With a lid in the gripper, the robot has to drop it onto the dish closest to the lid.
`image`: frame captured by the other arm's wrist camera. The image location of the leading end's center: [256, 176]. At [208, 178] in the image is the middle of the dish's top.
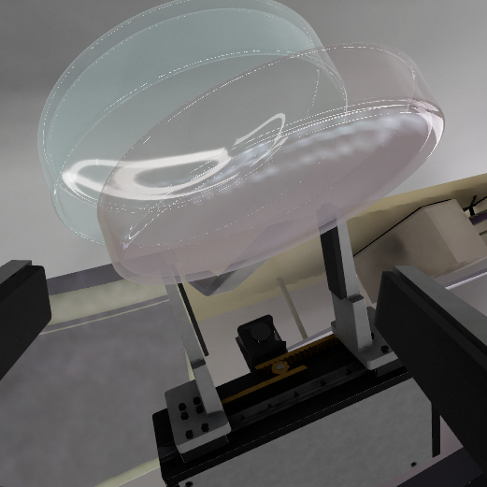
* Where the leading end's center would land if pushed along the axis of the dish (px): [250, 163]
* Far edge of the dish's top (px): [234, 224]
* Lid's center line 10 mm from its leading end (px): [268, 202]

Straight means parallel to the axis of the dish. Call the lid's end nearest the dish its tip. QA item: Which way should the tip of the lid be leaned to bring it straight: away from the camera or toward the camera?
The tip should be leaned 3° away from the camera.

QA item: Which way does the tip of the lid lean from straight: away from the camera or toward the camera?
The tip leans 3° toward the camera.
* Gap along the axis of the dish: 5.4 mm
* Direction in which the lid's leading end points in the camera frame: [-0.36, -0.91, 0.22]
